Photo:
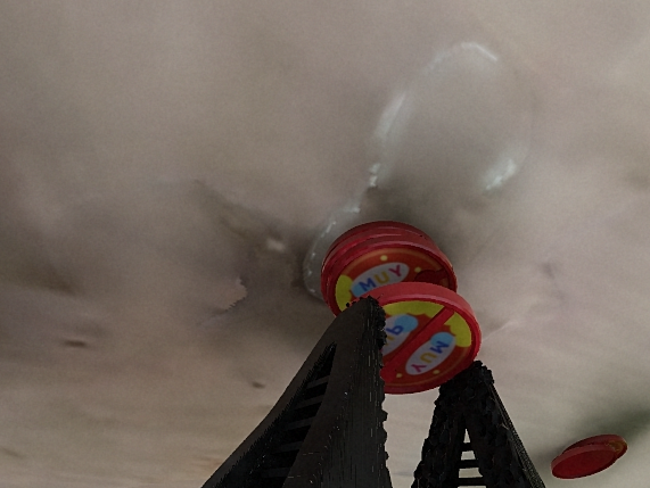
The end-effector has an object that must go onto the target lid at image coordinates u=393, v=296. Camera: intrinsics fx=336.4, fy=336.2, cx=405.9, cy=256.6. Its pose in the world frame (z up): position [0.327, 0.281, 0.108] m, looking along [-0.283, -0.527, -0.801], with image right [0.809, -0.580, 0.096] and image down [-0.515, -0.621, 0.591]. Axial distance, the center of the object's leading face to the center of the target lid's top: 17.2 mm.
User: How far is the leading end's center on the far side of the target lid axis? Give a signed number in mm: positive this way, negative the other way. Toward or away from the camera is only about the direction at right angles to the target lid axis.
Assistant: 3.8
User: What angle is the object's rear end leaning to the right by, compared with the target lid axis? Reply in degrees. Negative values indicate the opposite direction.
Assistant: 0
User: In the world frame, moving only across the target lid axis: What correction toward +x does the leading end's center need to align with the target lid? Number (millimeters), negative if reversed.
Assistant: -0.7
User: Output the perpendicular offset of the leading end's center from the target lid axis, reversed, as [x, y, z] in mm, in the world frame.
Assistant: [-0.7, 4.9, 0.0]
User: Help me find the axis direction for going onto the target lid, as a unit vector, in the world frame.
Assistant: [0.00, 0.00, -1.00]
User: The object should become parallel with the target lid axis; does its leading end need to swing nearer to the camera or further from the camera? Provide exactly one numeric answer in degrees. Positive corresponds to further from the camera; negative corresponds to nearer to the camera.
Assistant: -1
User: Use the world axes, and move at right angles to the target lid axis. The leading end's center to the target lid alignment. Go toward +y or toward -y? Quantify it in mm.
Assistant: 4.9 mm +y
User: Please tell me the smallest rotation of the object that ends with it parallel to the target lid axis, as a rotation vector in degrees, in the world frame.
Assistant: [1, -1, 0]
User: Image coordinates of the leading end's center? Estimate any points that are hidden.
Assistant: [406, 337]
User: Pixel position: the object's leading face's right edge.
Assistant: [476, 328]
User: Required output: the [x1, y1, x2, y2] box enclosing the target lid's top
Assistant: [326, 242, 456, 339]
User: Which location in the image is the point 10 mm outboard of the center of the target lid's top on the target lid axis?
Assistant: [394, 315]
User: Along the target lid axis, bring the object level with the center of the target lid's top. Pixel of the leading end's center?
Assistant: [401, 302]
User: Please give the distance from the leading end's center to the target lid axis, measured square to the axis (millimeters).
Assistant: 4.9
